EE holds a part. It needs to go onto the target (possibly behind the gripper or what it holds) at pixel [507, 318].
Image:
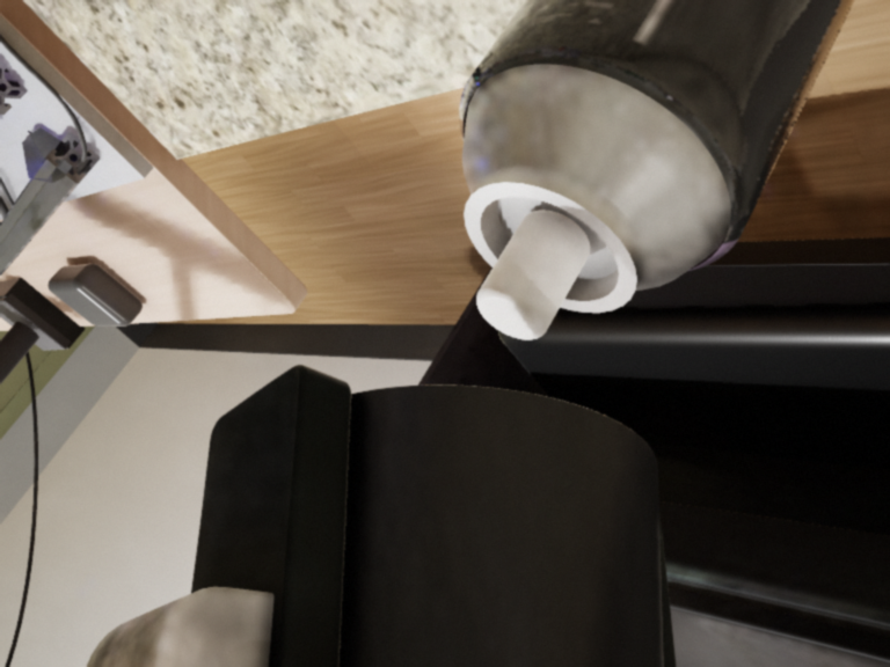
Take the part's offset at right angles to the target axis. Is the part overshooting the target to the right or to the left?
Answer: right
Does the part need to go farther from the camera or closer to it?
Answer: Farther from the camera, by 3 mm.
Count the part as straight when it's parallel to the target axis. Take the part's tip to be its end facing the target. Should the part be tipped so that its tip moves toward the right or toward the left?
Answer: Its tip should move toward the right.
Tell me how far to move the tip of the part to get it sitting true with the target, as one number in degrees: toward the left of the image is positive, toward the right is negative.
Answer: -24°
